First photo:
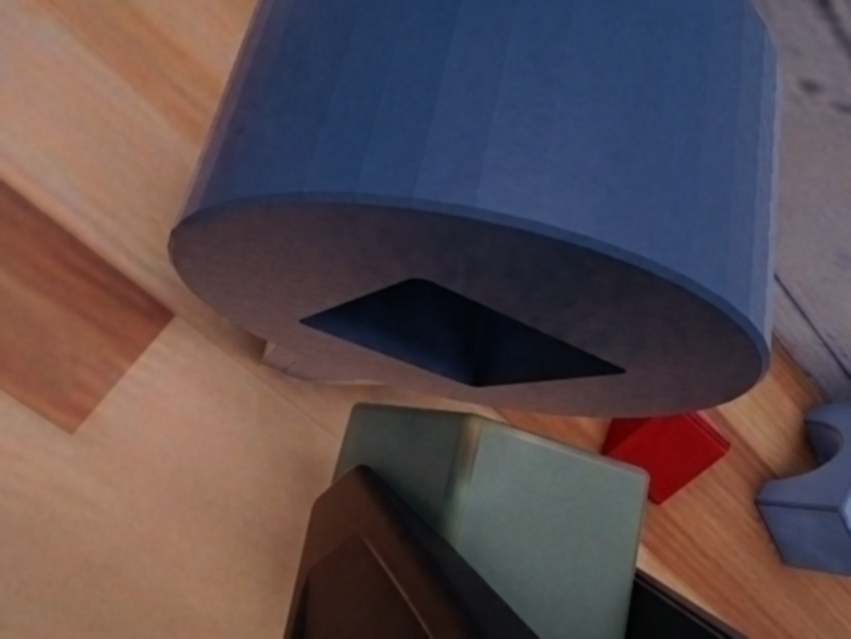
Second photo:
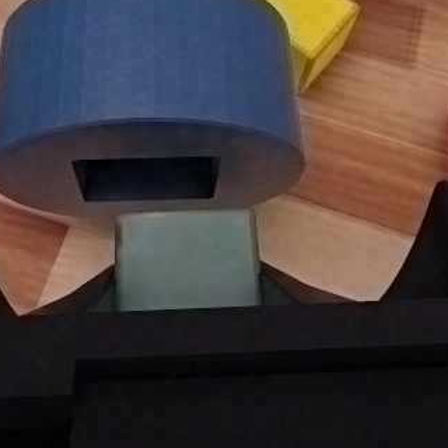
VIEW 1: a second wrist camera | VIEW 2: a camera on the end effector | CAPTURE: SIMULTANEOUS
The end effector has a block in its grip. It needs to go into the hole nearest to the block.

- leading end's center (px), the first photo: (494, 432)
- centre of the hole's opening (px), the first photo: (452, 345)
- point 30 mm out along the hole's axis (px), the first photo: (404, 578)
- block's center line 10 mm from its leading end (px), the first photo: (476, 507)
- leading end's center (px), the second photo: (183, 220)
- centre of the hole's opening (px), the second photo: (147, 181)
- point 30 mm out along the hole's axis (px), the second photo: (148, 319)
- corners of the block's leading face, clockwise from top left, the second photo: (113, 211), (256, 206), (242, 227), (121, 232)
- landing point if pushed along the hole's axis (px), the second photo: (181, 177)
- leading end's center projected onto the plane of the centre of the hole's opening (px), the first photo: (506, 362)

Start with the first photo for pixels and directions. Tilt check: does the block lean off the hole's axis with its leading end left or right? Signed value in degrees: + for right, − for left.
3

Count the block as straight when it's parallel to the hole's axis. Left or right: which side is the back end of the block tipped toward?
Left

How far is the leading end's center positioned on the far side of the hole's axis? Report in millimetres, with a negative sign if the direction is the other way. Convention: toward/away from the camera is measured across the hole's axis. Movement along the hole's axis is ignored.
3

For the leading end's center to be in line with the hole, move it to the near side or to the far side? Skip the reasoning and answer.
near side

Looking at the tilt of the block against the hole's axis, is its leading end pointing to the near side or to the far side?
near side

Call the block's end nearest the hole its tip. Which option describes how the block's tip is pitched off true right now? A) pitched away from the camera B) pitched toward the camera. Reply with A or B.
B

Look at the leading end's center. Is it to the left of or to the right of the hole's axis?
right

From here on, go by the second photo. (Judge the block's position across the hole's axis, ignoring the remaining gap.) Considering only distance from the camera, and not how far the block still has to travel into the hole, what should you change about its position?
Move it farther from the camera

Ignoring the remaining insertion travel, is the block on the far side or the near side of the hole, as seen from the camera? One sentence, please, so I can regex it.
It is on the near side.
